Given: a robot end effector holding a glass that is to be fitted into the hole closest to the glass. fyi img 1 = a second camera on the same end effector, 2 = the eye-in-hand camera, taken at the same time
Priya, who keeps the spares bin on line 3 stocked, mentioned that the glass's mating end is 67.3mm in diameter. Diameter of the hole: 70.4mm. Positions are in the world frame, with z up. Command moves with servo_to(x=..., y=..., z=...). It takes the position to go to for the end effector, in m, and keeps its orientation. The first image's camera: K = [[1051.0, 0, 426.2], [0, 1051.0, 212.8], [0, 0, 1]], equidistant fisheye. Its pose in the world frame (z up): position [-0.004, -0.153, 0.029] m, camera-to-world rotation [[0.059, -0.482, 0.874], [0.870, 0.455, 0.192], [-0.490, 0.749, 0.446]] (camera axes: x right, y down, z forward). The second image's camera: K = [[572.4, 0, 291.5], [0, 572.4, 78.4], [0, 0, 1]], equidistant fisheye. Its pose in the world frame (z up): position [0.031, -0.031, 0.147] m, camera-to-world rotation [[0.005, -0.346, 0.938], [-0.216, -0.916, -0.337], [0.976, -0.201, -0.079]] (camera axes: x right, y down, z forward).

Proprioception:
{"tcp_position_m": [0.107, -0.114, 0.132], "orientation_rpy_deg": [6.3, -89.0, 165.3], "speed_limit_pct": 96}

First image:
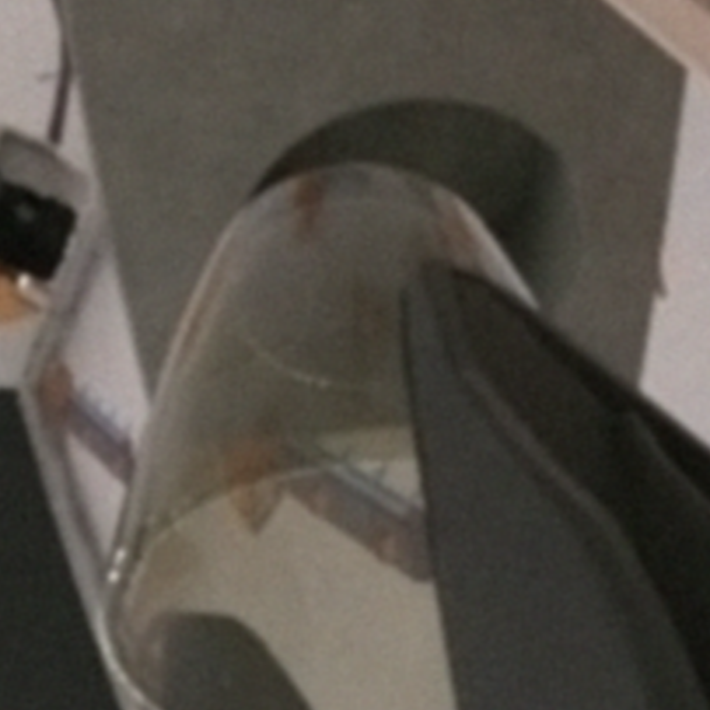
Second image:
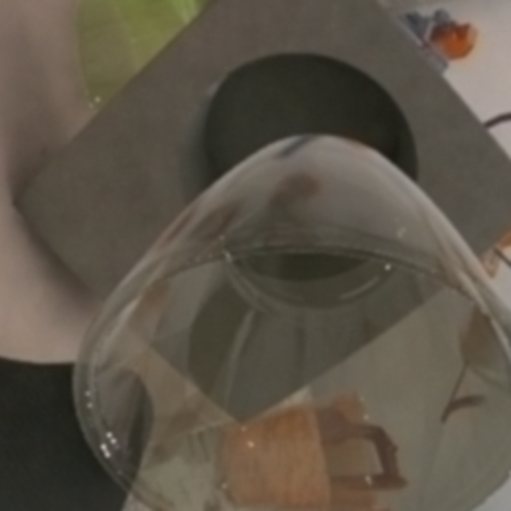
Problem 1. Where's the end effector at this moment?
[0.107, -0.114, 0.132]

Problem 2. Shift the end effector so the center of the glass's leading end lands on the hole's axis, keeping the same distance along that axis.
servo_to(x=0.110, y=-0.102, z=0.128)
